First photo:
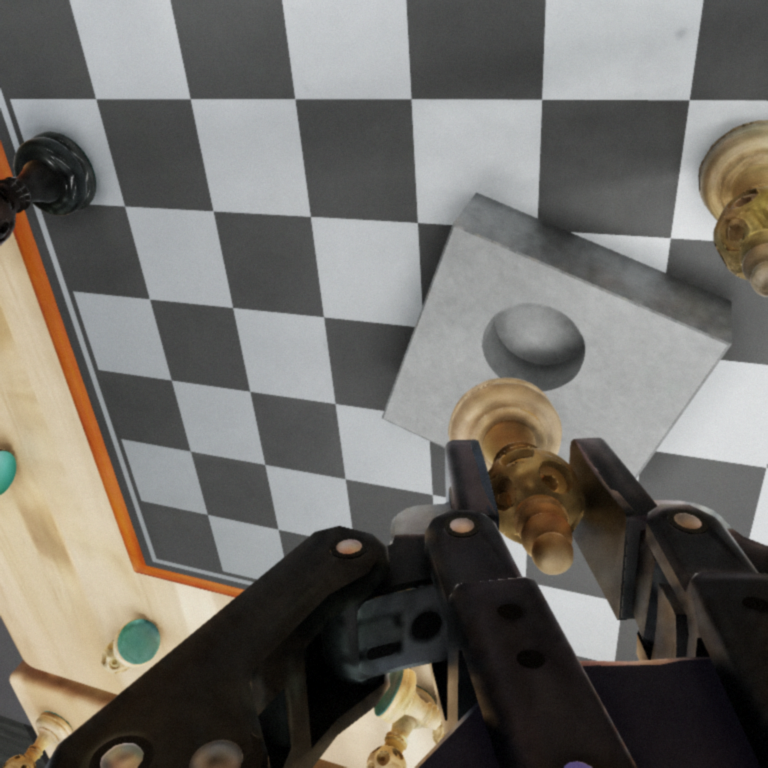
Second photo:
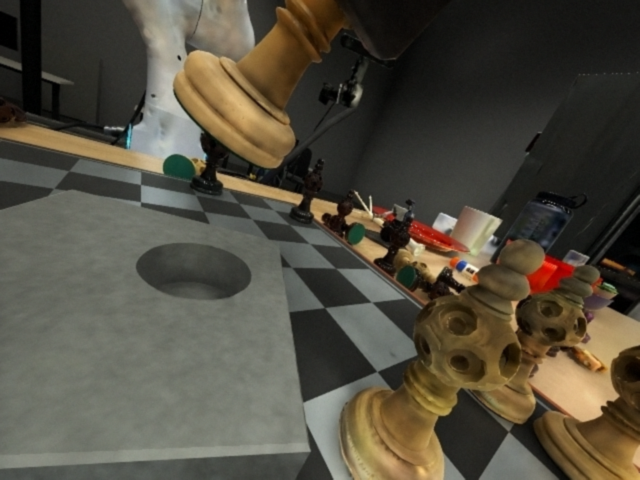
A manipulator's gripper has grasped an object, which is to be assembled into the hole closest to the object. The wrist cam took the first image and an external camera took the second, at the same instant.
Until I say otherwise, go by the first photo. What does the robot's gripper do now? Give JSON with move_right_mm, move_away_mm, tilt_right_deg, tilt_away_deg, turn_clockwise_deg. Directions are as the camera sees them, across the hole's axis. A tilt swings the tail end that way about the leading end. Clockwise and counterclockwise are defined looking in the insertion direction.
{"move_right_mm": 0.0, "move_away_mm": -0.5, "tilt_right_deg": -15, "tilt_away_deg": 20, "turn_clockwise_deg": 0}
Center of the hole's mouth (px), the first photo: (532,348)
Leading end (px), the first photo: (501,426)
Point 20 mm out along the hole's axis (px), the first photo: (518,383)
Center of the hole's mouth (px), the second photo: (200,267)
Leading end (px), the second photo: (231,129)
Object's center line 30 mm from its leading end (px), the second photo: (312,14)
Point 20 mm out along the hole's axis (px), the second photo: (215,206)
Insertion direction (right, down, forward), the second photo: [-0.36, 0.88, 0.31]
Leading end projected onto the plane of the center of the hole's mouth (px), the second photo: (199,266)
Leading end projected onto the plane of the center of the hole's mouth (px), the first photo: (532,349)
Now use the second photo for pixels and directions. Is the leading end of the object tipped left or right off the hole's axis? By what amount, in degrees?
Left, 19°
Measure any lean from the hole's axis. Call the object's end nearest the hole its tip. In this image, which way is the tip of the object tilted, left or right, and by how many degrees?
Left, 19 degrees
